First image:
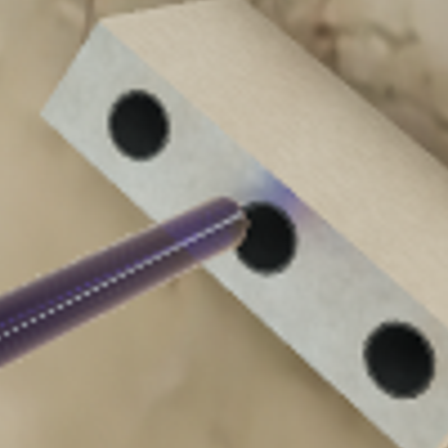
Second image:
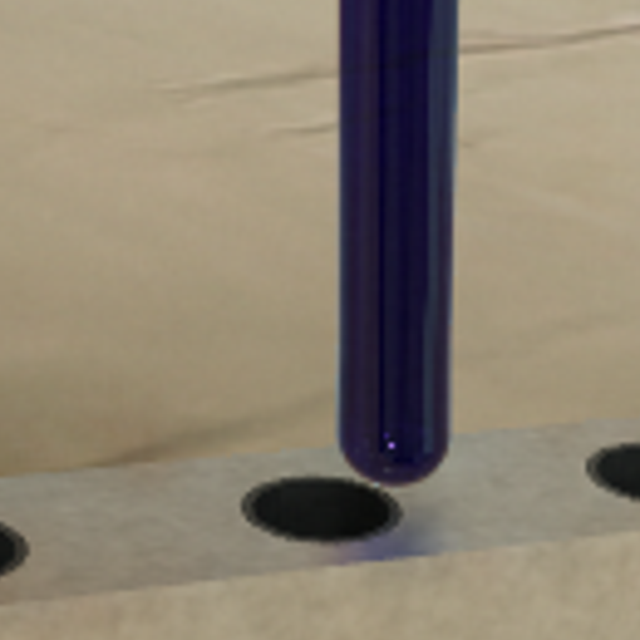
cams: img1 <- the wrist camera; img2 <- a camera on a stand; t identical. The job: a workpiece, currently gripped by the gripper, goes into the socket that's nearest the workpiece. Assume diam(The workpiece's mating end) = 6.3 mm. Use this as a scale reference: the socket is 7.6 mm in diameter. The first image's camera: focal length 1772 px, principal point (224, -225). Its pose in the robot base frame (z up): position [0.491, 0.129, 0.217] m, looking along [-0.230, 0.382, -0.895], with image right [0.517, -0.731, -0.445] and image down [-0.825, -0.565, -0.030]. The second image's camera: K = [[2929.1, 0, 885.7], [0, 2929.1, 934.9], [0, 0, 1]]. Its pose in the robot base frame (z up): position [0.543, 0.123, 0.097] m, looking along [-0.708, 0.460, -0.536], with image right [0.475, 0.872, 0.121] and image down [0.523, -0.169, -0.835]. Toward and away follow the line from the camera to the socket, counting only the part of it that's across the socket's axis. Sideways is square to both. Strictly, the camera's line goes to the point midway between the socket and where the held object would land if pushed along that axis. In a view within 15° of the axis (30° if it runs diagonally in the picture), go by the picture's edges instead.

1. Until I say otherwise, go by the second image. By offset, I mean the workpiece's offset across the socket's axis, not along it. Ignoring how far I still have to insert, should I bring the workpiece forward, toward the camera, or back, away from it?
I should bring it forward.
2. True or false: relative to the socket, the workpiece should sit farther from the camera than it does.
False
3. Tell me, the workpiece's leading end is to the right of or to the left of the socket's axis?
Right
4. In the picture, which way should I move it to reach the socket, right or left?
left
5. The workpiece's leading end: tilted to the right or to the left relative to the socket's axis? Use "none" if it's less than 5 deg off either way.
none
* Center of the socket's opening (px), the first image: (264, 238)
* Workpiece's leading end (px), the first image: (231, 218)
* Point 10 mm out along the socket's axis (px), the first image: (226, 256)
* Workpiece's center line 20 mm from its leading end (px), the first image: (153, 256)
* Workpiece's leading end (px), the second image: (393, 482)
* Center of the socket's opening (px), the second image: (321, 509)
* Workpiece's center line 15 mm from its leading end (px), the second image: (396, 225)
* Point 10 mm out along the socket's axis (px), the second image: (325, 339)
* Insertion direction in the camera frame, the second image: [-0.12, 0.84, 0.54]
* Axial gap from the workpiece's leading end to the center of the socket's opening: 0.9 mm
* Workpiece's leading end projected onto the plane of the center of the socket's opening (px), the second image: (392, 497)
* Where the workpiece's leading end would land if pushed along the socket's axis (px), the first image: (234, 217)
